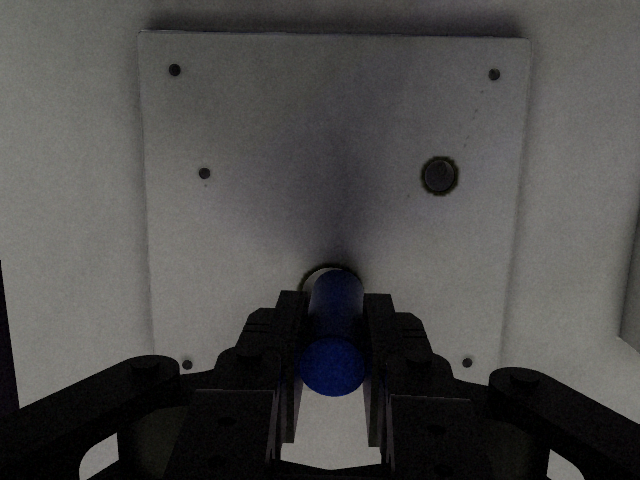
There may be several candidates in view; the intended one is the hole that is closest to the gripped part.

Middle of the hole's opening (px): x=330, y=295
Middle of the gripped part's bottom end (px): x=338, y=293
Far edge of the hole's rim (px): x=335, y=321
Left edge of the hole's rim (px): x=301, y=300
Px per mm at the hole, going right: 3.2
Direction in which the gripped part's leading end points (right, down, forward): [0.05, -0.25, 0.97]
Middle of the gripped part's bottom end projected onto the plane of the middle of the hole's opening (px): x=337, y=289
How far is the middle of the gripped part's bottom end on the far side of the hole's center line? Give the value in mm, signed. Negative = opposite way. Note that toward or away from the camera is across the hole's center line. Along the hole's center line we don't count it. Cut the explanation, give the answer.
-1
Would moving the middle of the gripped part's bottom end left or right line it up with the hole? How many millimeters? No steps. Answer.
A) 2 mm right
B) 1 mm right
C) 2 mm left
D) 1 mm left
C
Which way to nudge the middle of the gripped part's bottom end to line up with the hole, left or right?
Left
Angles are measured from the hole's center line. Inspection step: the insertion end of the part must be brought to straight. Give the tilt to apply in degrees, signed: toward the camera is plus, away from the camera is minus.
2°
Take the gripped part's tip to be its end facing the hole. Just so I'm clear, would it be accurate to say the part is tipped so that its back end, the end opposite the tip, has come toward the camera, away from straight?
Yes
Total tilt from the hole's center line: 6°
